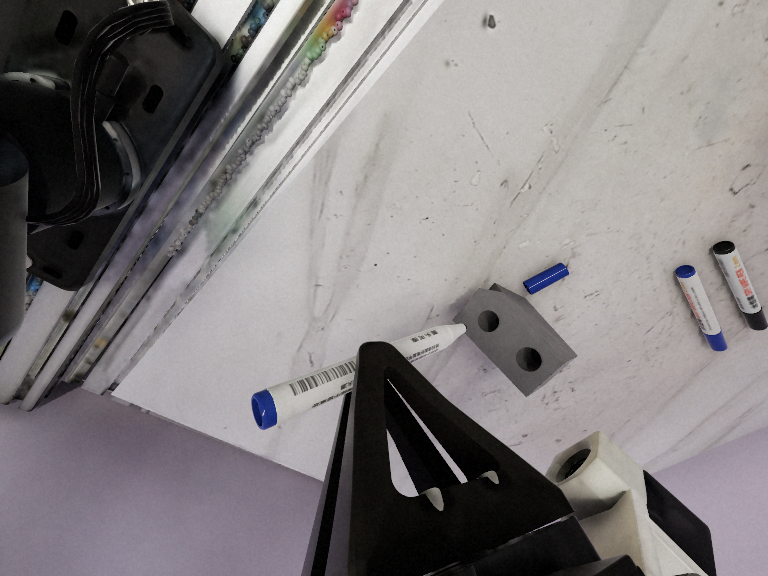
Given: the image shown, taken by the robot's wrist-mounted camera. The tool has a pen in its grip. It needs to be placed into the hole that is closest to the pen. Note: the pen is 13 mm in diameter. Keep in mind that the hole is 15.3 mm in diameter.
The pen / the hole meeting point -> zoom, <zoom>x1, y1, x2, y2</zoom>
<zoom>390, 250, 520, 380</zoom>
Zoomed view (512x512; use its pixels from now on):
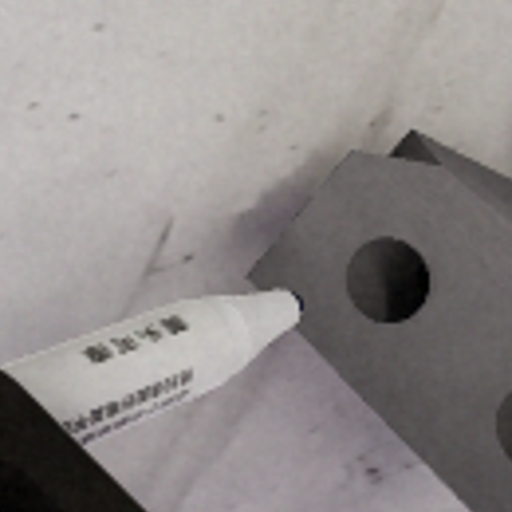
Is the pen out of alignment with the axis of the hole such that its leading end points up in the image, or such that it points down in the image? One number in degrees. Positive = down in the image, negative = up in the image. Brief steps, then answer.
Leading end at (301, 301)
50 mm back along its center line: (91, 387)
If it were straight, that would be at (122, 309)
The difference has a component of 78.9 px down in the image
At about 7.88 px/mm, that's 78.9 / 7.88 = 10.0 mm
Its back end leans asin(10.0 / 50) = 12° that way, so its leading end points up in the image
So: -12
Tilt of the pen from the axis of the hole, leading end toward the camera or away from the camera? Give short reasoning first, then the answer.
Leading end at (301, 301)
50 mm back along its center line: (91, 387)
If it were straight, that would be at (122, 309)
The difference has a component of 40.6 px away from the camera
At about 6.36 px/mm, that's 40.6 / 6.36 = 6.4 mm
Its back end leans asin(6.4 / 50) = 7° that way, so its leading end points toward the camera
So: Toward
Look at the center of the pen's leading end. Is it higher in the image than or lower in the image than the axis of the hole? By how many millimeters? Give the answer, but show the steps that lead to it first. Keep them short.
Leading end at (301, 301), hole at (386, 280)
Gap along the axis ≈ 31.3 mm
Pushed straight in, it lands at (380, 297)
Its miss has a component of 17.0 px down in the image
Scale that way ≈ 5.62 px/mm
Offset = 17.0 / 5.62 = 3.0 mm
So: Lower, 3.0 mm
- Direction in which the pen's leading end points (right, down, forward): [0.74, -0.14, 0.66]
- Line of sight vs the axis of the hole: 22°
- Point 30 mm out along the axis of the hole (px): (311, 281)
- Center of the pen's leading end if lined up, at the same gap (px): (307, 281)
